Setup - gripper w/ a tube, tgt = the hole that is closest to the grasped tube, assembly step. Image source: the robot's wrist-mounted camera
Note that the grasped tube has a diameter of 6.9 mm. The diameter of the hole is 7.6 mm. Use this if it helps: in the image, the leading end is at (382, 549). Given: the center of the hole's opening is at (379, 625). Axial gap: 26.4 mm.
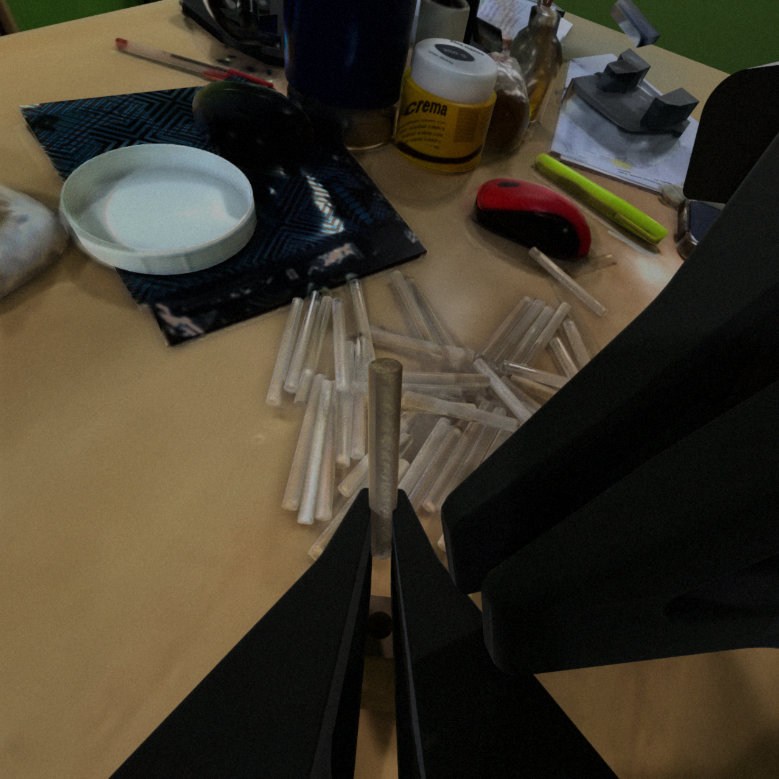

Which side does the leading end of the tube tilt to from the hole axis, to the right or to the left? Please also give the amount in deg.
Right, 1 degree
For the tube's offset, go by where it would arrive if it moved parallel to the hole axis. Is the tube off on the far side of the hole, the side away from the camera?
Yes
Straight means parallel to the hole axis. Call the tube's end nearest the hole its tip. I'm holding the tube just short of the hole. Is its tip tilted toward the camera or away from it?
Toward the camera.
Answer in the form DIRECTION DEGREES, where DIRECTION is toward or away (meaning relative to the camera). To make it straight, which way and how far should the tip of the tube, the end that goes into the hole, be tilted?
away 4
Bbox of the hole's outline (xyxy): [366, 611, 392, 639]
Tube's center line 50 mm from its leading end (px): (385, 379)
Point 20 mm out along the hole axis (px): (381, 585)
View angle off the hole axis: 26 degrees
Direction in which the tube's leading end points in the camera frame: [-0.02, 0.87, 0.49]
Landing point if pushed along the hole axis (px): (380, 604)
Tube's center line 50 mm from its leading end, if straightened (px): (388, 388)
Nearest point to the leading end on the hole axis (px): (381, 570)
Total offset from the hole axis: 0.0060 m
